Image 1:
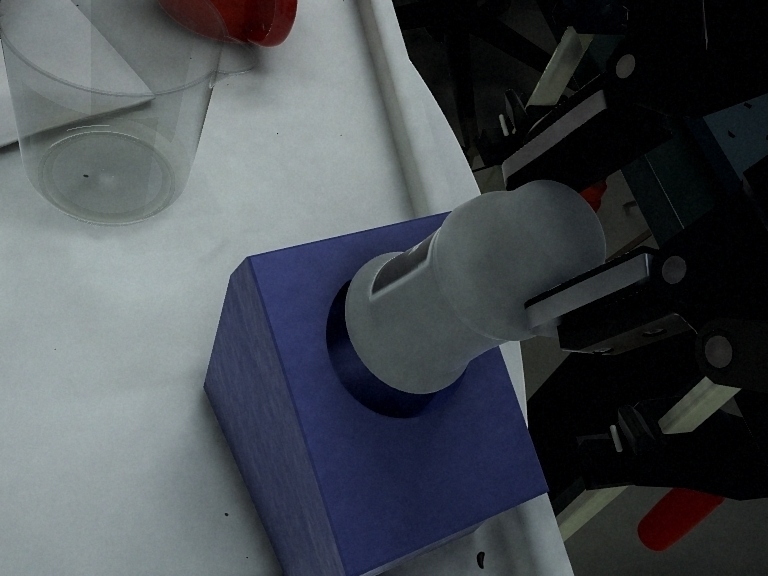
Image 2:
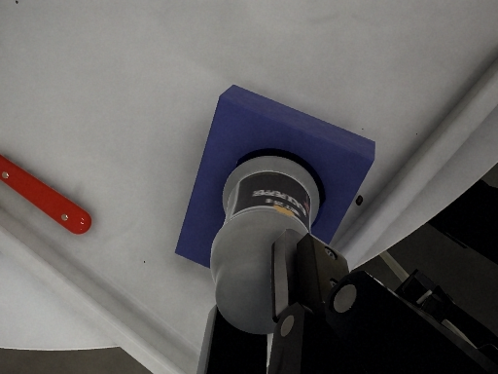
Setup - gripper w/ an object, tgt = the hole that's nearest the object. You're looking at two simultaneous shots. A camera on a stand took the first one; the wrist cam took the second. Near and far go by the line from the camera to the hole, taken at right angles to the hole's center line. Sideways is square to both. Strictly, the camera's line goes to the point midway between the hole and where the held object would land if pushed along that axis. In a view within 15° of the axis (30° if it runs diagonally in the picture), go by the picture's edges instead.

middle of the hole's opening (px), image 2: [274, 195]
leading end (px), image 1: [408, 323]
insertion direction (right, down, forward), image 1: [-0.40, 0.25, 0.88]
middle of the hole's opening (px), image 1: [400, 339]
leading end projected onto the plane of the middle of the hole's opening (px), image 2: [275, 189]
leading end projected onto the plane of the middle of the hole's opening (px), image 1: [395, 329]
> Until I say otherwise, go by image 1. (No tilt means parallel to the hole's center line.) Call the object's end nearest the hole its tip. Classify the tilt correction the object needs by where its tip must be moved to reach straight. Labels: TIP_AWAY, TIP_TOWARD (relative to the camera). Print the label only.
TIP_AWAY
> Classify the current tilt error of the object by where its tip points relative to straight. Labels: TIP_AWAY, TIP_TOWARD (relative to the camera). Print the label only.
TIP_TOWARD
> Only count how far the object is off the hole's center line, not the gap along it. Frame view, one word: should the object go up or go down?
down
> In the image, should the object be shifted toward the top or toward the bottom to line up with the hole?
Toward the bottom
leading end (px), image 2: [270, 199]
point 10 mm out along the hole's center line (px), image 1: [414, 332]
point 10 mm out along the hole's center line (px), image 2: [269, 205]
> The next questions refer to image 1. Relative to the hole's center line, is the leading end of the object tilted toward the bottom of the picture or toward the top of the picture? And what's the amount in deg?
3° down
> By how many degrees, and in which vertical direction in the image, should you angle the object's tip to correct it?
3° up
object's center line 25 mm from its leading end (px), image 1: [455, 295]
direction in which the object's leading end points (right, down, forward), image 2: [0.10, -0.45, 0.89]
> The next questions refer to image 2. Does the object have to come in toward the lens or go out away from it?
out
